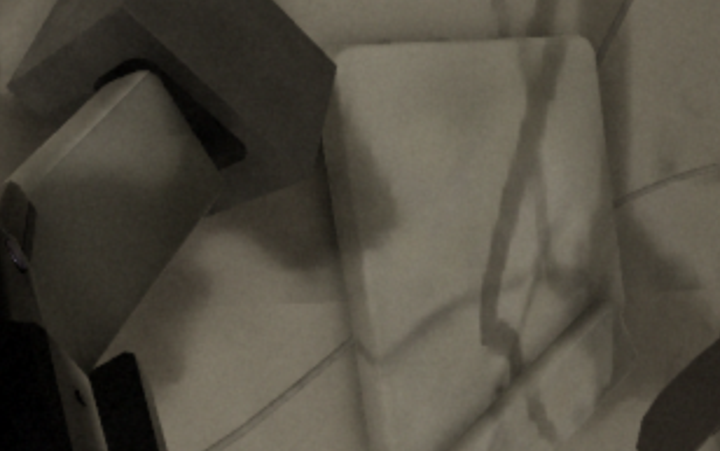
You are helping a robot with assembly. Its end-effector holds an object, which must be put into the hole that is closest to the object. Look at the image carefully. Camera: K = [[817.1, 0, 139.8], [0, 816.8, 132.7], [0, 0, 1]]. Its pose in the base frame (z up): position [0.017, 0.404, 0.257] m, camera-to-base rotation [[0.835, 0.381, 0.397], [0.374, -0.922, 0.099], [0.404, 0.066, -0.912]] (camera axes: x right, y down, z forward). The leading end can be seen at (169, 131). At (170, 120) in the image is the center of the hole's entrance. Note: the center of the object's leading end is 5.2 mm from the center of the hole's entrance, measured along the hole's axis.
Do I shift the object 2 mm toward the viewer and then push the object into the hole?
No. That move goes the wrong way. Swing the object's rear end 14 deg to the right and 6 deg away from the viewer, pivoting on its leading end. Roll it 7 deg anticlockwise, as seen from its rear end. Move the object 2 mm away from the viewer. Then guide it straight in.
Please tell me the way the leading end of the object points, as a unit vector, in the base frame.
[0.47, 0.76, -0.44]
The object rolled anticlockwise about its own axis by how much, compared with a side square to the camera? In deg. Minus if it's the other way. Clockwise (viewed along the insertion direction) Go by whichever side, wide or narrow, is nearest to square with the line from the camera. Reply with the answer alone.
-23
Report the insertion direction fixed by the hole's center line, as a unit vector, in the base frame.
[0.22, 0.84, -0.49]
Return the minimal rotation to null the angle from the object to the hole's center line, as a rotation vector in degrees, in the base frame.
[0, 8, 13]
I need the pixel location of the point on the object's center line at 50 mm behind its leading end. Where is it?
(63, 253)
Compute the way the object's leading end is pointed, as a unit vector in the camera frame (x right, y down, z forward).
[0.50, -0.55, 0.67]
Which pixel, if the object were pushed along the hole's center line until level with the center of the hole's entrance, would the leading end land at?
(175, 117)
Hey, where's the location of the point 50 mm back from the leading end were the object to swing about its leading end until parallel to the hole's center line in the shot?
(107, 290)
